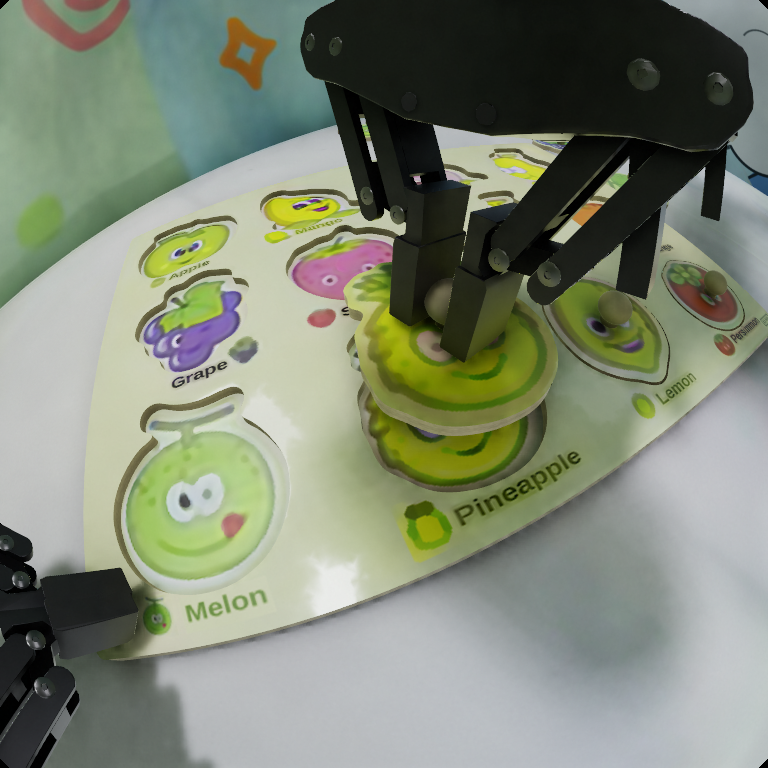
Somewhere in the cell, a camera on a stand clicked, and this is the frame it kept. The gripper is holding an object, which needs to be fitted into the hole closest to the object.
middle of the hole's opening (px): [442, 382]

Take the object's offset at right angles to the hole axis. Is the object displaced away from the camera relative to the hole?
Yes

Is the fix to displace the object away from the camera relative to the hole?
No
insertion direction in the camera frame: [0.06, 0.60, 0.80]
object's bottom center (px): [443, 330]
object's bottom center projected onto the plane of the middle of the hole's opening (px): [440, 362]
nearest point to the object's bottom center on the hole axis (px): [445, 351]
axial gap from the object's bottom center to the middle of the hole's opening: 12.9 mm
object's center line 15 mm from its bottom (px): [446, 285]
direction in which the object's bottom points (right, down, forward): [0.06, 0.61, 0.79]

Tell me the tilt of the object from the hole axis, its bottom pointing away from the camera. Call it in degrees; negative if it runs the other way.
-1
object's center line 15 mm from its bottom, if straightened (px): [446, 285]
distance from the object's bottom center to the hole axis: 7.3 mm
